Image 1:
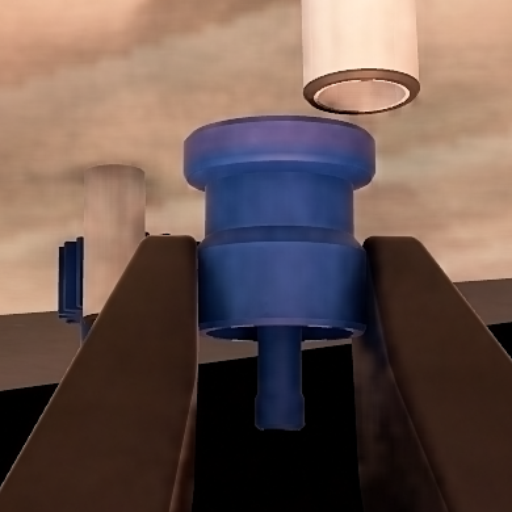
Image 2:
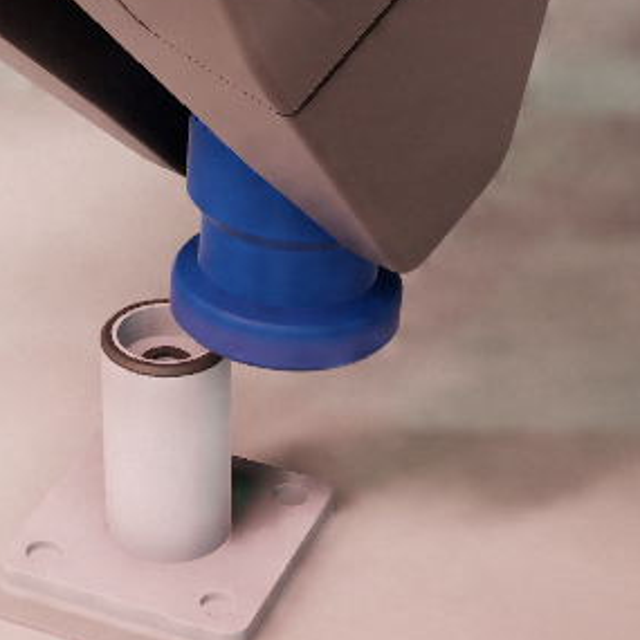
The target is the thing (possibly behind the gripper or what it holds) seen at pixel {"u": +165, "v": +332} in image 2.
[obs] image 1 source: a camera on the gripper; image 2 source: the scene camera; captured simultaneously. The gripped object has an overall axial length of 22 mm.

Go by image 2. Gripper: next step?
Swing the gripped object's back end 4° to the left and 3° toward the viewer, pivoting on its leading end. Shift the gripped object 7.4 mm to the left. Then guide it straight on.
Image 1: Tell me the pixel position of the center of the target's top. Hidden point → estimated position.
[361, 96]
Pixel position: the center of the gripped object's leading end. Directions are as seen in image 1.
[278, 138]
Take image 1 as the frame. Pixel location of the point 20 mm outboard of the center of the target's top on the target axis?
[371, 370]
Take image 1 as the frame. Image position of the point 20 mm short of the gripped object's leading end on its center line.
[279, 404]
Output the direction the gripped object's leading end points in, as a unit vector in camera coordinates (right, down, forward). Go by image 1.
[0.01, -0.99, 0.14]
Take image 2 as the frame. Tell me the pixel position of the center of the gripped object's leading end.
[283, 314]
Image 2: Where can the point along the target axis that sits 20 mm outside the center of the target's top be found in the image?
[161, 57]
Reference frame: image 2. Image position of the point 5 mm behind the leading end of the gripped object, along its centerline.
[288, 245]
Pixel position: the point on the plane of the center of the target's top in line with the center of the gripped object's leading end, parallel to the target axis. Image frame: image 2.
[282, 334]
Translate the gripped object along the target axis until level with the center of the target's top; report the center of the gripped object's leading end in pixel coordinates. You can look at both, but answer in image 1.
[278, 118]
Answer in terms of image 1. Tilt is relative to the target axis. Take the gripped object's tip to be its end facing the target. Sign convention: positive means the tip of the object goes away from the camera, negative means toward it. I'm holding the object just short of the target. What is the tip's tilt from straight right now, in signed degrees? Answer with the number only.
-5
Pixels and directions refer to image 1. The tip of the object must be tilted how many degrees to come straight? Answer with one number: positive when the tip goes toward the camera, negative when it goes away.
-5°
